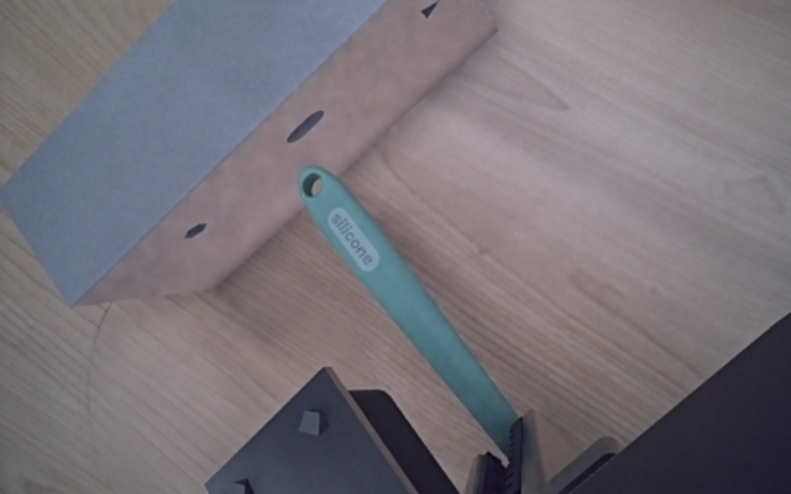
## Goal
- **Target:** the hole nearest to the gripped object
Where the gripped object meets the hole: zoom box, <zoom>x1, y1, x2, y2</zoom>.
<zoom>190, 10, 480, 300</zoom>
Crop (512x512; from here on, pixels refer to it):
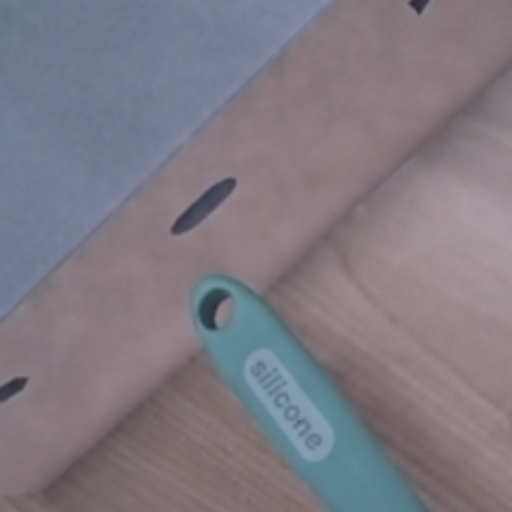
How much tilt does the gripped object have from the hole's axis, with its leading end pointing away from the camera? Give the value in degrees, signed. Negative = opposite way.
+15.5
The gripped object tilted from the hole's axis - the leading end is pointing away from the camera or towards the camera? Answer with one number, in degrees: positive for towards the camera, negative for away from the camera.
-15.5
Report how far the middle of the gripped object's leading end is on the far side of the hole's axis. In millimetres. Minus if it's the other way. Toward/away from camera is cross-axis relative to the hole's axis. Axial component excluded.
-5.1
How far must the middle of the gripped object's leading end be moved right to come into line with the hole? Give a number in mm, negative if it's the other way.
+8.9
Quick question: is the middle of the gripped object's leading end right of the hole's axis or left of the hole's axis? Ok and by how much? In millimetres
8.9 mm left
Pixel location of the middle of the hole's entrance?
(203, 206)
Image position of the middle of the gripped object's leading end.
(201, 283)
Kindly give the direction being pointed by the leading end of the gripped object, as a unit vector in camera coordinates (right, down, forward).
[-0.57, -0.70, 0.43]
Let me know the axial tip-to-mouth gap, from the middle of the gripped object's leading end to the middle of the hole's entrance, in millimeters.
13.6
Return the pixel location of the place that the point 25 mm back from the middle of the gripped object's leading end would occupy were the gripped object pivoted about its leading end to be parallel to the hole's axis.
(283, 390)
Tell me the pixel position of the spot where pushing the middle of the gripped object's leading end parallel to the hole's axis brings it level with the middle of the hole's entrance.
(158, 227)
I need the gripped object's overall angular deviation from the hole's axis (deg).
15.5
